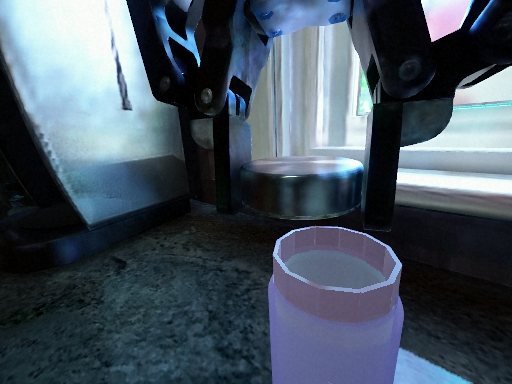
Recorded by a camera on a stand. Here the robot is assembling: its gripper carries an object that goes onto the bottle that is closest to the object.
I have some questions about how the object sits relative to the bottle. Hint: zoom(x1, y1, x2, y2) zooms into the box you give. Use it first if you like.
zoom(150, 100, 420, 370)
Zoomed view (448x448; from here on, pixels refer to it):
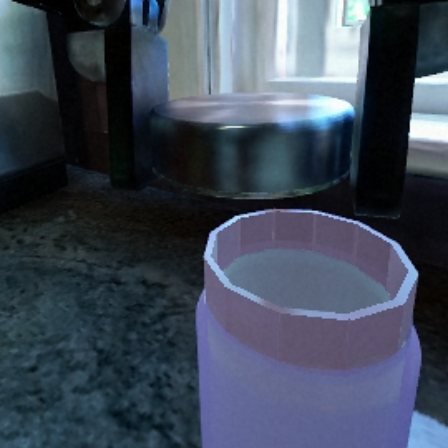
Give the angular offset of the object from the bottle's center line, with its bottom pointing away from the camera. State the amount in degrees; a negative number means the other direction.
0
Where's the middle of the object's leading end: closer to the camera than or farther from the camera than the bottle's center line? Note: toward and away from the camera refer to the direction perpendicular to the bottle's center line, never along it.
farther
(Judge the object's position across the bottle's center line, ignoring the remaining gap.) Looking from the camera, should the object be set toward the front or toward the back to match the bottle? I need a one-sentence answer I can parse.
It should be set toward the front.
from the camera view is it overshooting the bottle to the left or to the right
to the left
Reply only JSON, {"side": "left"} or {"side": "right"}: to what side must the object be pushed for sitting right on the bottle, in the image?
{"side": "right"}
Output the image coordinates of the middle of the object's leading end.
(246, 162)
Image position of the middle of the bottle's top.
(301, 250)
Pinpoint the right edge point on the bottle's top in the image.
(411, 259)
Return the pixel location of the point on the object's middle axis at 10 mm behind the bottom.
(246, 120)
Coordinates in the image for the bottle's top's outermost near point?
(310, 318)
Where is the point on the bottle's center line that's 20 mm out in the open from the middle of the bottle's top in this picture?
(305, 153)
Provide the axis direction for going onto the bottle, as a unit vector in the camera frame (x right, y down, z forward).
[0.05, 0.96, 0.28]
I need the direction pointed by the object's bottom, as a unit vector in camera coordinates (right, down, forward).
[0.05, 0.96, 0.28]
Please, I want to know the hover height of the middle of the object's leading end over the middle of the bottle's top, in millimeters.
12.7
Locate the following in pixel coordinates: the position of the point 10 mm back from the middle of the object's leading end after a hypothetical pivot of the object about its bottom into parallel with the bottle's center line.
(246, 120)
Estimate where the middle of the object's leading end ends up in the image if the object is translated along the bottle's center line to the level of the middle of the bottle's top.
(246, 211)
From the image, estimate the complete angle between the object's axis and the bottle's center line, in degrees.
0
